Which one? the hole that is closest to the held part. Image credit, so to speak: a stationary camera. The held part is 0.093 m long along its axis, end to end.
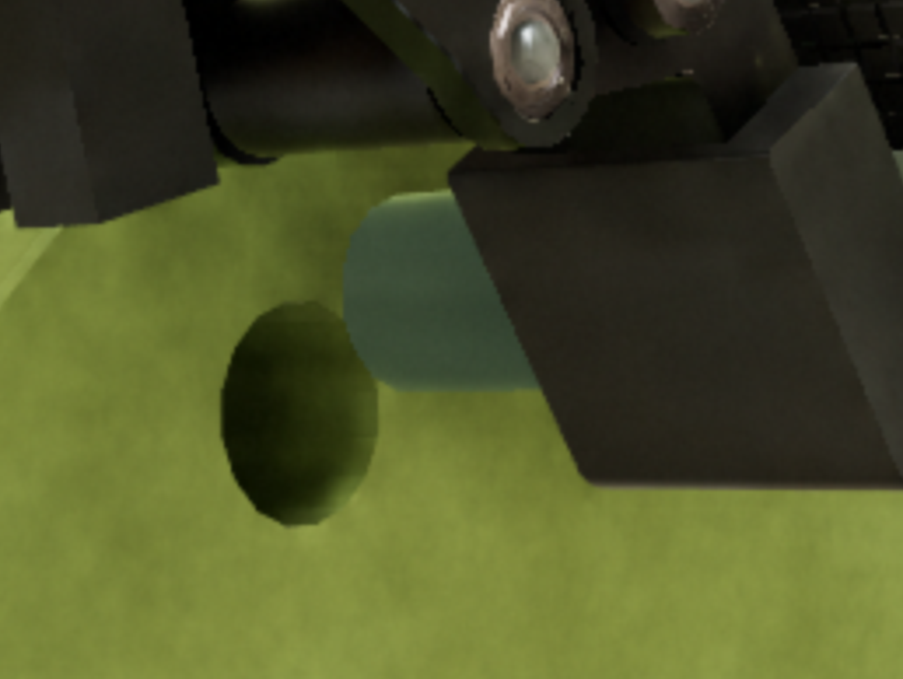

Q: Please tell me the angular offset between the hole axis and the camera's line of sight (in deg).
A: 45.8°
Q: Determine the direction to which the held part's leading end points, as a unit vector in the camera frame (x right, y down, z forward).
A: [-0.76, 0.07, 0.64]
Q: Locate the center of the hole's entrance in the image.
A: [301, 414]
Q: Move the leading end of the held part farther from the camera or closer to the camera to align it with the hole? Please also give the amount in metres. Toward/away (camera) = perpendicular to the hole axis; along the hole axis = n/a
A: Closer, 0.0004 m
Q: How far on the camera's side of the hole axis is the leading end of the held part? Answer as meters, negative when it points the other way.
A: -0.0004
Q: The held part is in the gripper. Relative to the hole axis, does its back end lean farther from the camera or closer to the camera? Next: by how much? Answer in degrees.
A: Closer, 0.2°
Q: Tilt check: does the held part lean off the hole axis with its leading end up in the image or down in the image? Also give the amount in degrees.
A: Up, 0.1°
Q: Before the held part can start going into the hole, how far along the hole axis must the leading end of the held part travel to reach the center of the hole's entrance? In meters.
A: 0.0064 m
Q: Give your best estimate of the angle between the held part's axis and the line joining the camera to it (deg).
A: 47.1°
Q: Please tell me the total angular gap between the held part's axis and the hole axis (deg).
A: 0.2°
